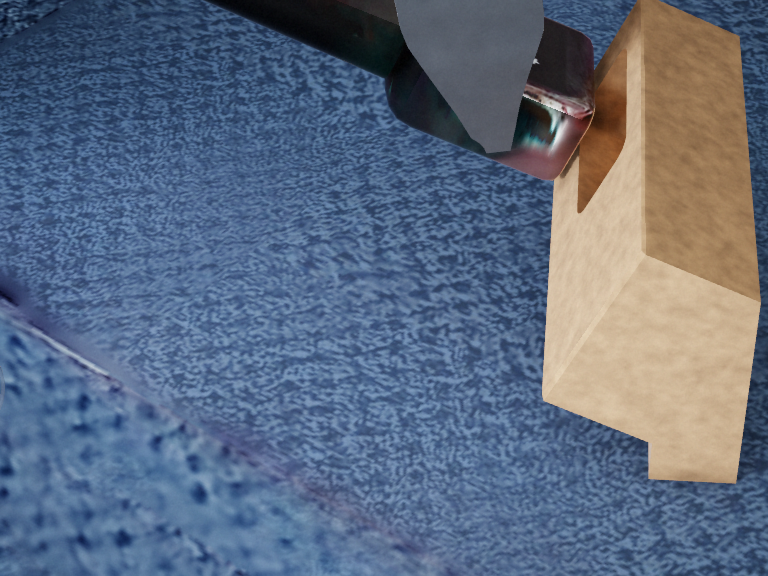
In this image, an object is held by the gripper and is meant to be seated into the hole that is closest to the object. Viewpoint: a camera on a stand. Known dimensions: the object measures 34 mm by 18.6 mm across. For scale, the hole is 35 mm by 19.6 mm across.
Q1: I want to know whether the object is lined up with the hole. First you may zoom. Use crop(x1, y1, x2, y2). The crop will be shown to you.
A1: crop(250, 0, 720, 470)
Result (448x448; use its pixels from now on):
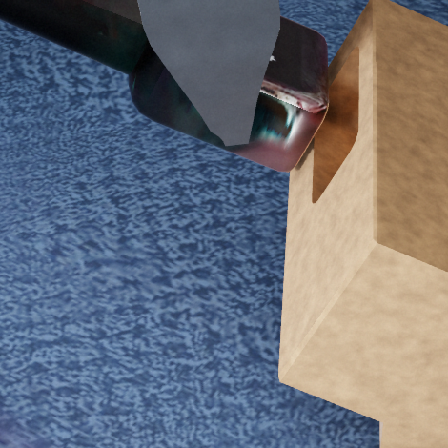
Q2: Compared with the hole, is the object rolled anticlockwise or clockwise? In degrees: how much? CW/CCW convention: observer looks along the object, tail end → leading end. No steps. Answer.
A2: anticlockwise, 2°
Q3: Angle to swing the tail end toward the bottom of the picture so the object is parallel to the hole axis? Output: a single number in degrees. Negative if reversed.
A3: -1
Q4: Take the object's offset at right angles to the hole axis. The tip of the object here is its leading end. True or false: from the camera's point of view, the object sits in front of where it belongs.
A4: False
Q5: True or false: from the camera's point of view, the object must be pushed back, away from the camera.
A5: False
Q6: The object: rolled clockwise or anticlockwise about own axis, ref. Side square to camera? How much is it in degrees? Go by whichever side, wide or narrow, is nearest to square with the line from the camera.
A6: clockwise, 30°
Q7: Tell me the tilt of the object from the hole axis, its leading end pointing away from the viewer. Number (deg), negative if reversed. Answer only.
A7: +1
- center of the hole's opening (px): (335, 123)
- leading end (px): (309, 104)
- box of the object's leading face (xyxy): [290, 31, 330, 180]
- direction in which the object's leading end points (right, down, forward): [0.92, 0.35, 0.19]
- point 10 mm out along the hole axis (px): (291, 104)
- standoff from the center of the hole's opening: 1.3 mm
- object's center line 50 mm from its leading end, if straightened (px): (93, 12)
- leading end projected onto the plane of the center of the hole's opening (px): (315, 106)
